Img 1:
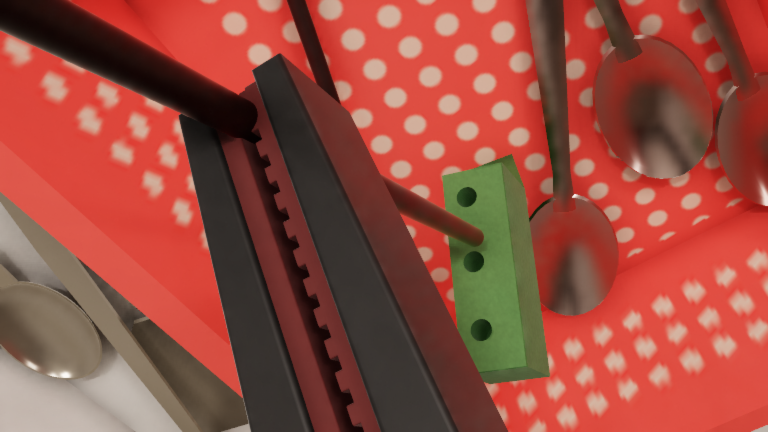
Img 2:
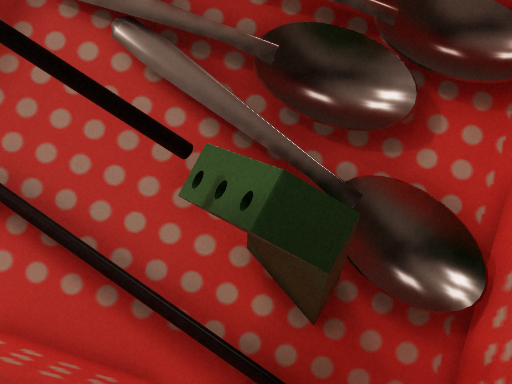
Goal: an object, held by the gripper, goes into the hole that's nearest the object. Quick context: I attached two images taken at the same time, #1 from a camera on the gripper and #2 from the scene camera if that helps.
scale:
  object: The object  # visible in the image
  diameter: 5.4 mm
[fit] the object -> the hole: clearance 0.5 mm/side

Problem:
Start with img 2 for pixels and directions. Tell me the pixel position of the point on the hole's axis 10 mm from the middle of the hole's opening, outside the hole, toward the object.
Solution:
x=193, y=174
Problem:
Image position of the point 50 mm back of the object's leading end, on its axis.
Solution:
x=50, y=63
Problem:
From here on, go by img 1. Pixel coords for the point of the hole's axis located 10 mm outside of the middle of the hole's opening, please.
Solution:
x=462, y=253
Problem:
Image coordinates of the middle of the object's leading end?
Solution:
x=474, y=237
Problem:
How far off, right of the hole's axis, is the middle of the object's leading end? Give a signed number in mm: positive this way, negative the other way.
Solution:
5
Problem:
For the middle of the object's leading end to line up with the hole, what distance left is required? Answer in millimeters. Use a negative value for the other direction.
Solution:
5
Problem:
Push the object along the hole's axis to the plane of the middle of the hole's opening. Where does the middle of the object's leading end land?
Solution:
x=489, y=249
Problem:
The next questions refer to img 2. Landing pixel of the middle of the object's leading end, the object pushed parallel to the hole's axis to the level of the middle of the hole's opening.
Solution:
x=225, y=173
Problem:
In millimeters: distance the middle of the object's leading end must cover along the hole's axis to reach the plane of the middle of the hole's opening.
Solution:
14 mm
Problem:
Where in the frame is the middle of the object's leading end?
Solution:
x=187, y=151
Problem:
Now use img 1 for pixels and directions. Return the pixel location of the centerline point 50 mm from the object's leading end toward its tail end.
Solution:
x=419, y=209
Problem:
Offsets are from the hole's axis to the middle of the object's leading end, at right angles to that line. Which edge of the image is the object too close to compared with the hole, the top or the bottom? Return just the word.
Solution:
top
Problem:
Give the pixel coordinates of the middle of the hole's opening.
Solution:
x=473, y=261
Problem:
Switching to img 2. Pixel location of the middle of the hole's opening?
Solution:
x=220, y=189
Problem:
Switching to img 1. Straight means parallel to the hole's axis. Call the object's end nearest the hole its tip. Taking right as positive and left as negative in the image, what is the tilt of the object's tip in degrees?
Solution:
-3°
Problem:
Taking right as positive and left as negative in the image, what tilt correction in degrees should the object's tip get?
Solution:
3°
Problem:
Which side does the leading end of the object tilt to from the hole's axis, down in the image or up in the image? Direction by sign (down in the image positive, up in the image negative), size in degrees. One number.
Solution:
-8
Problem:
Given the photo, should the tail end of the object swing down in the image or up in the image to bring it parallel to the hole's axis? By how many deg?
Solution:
Up, 8°
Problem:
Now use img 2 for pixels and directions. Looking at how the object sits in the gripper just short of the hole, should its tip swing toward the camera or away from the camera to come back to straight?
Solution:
Its tip should swing 8° toward the camera.
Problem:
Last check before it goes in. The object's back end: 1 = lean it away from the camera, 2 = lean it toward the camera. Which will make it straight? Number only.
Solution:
1
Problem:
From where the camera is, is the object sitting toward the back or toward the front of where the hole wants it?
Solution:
back
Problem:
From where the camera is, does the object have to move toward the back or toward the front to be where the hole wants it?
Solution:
front
